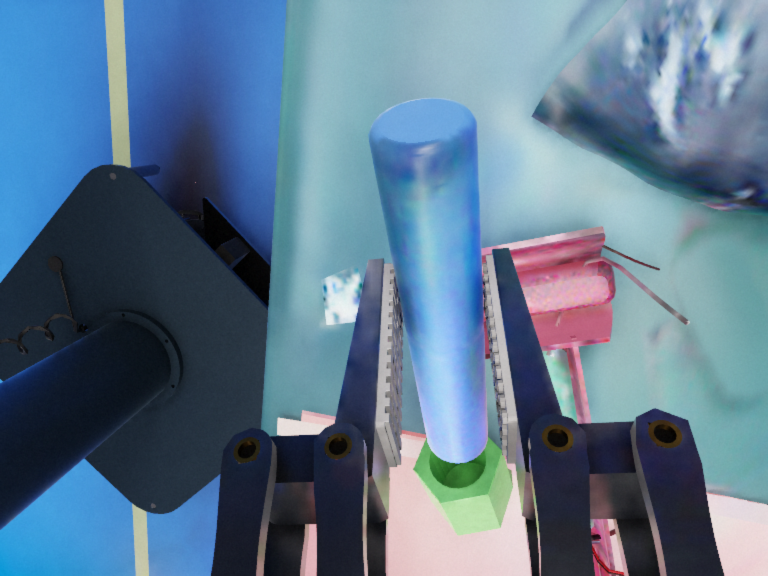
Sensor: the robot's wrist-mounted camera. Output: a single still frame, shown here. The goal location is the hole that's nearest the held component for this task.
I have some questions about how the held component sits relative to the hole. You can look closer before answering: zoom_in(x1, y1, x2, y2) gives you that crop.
zoom_in(340, 290, 570, 520)
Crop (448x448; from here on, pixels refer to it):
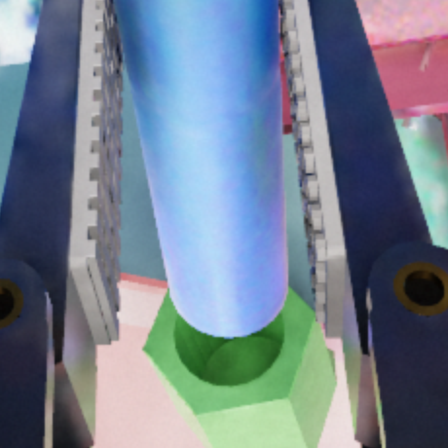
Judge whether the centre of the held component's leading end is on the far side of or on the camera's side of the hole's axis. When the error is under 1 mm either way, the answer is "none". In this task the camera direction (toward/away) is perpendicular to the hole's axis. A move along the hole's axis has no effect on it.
Camera's side
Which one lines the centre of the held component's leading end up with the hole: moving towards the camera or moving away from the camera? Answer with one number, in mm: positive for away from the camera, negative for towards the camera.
2.9
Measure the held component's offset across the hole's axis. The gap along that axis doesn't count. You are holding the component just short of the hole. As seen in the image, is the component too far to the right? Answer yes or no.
Yes
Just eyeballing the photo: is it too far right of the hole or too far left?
It's too far right.
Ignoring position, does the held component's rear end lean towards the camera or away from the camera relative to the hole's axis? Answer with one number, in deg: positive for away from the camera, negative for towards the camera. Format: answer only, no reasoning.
0
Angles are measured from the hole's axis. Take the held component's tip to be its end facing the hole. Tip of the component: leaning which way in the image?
Left
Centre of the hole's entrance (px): (228, 331)
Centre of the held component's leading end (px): (228, 287)
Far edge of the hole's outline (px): (209, 283)
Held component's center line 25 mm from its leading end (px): (221, 222)
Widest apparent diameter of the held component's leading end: 114 px
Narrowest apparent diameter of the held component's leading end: 103 px
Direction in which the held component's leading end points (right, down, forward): [0.15, 0.70, 0.70]
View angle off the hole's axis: 26°
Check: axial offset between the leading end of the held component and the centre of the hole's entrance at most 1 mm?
No
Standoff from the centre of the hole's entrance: 24.5 mm
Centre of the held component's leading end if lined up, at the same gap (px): (207, 281)
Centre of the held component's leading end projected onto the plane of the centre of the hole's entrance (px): (248, 336)
